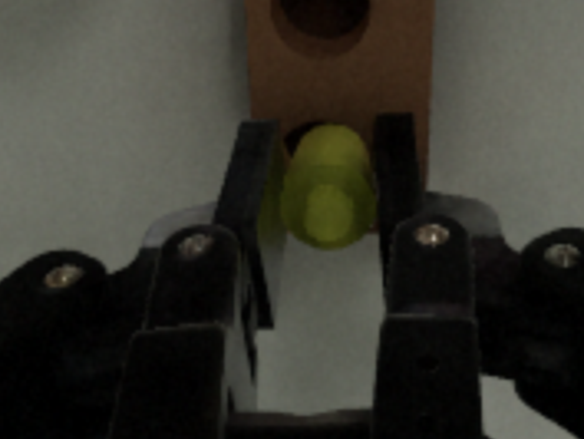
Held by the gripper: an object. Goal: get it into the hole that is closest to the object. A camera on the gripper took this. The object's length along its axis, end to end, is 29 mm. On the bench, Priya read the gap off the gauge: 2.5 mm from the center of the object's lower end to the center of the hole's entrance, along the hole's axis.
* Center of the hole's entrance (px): x=322, y=164
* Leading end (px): x=332, y=157
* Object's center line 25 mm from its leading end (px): x=327, y=210
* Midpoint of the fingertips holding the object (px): x=329, y=159
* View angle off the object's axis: 23 degrees
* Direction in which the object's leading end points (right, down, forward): [-0.01, -0.44, 0.90]
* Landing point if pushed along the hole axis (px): x=332, y=153

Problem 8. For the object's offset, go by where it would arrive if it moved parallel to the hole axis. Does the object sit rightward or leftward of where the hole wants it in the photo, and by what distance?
Rightward, 1.8 mm

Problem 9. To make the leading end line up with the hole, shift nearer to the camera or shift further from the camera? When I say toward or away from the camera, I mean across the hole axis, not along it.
Further

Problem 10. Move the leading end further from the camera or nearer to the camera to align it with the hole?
Further

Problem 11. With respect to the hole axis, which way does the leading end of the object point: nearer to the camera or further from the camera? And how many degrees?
Nearer, 1 degree
